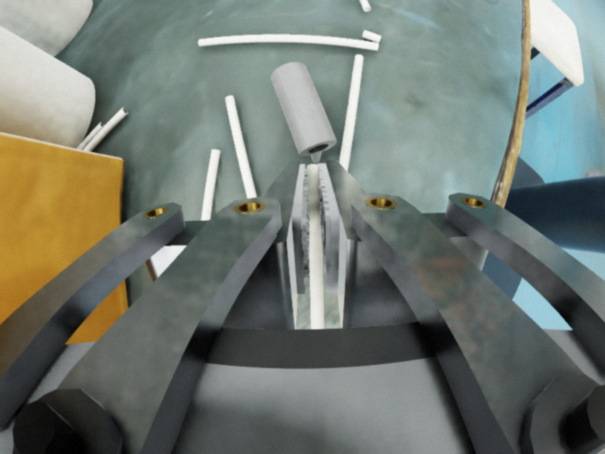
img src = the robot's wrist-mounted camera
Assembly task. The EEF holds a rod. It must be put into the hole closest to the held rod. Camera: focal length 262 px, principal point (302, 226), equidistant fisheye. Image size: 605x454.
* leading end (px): (312, 166)
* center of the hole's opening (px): (318, 148)
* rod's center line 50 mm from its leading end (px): (316, 287)
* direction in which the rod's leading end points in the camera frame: [-0.03, -0.99, 0.11]
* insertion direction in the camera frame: [-0.33, -0.94, -0.02]
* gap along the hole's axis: 6.9 mm
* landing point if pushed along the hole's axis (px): (307, 151)
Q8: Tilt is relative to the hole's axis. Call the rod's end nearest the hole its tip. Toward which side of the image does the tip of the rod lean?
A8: Right
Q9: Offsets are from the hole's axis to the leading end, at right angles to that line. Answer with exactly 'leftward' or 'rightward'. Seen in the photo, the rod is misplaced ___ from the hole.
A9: leftward
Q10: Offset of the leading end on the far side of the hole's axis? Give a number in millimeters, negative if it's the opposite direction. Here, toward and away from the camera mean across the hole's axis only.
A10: -2.3
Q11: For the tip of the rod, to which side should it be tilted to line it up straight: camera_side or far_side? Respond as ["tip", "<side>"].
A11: ["tip", "camera_side"]
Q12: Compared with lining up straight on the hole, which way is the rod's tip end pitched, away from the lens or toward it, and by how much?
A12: Away from the lens, 10°
